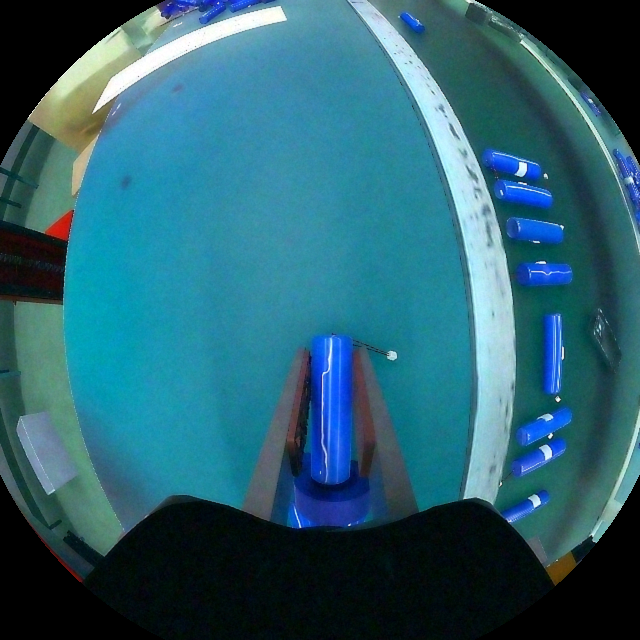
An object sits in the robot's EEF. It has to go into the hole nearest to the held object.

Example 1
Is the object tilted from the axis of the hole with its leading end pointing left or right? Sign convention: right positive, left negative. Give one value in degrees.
-1.1
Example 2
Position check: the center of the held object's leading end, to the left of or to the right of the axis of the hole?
left
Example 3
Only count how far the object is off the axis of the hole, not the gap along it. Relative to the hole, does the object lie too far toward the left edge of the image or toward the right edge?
It lies too far toward the left edge.
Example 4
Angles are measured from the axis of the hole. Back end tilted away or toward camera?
away
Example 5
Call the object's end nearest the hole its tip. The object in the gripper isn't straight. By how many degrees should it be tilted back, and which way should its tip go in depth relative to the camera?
8.4°, tip away from the camera
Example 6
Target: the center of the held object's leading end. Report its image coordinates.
(330, 476)
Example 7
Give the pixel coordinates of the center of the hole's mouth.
(334, 477)
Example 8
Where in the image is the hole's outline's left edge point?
(310, 476)
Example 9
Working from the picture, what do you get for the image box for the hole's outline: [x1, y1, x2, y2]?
[310, 465, 358, 491]
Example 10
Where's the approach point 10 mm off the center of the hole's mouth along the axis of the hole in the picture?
(334, 460)
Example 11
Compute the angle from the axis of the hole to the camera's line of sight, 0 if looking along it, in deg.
54.2
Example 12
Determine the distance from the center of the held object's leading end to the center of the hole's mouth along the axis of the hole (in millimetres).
2.6
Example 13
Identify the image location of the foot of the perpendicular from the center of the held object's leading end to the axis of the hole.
(334, 473)
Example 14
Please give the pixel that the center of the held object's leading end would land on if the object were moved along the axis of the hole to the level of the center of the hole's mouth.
(330, 480)
